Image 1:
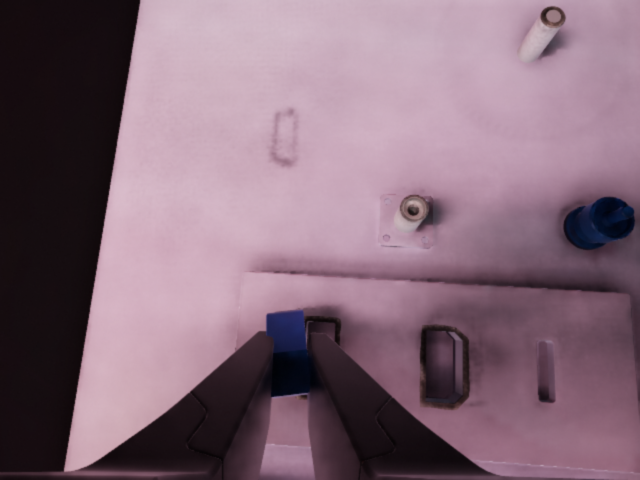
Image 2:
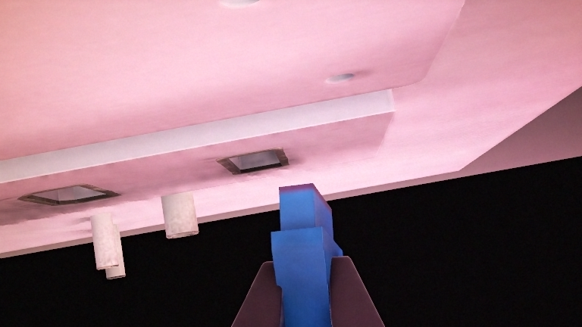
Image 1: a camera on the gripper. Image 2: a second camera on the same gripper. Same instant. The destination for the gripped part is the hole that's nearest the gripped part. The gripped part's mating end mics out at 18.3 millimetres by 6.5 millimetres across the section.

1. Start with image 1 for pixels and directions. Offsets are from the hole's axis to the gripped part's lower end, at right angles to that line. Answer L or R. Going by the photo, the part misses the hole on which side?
L

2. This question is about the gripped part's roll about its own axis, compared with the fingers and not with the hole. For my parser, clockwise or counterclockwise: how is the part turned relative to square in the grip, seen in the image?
counterclockwise

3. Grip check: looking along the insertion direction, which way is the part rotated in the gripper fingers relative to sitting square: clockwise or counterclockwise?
Counterclockwise

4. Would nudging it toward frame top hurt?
Yes

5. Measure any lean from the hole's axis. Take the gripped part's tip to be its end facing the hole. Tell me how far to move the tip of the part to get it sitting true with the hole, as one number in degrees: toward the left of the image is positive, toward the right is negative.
-5.9°

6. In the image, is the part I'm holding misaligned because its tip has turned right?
No

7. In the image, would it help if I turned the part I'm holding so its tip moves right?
Yes

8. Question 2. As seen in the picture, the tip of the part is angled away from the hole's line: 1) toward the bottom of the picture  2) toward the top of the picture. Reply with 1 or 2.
2

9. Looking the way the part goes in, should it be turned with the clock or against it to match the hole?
With it

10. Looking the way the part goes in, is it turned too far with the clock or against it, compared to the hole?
Against it

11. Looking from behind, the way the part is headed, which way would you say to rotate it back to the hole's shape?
Clockwise.
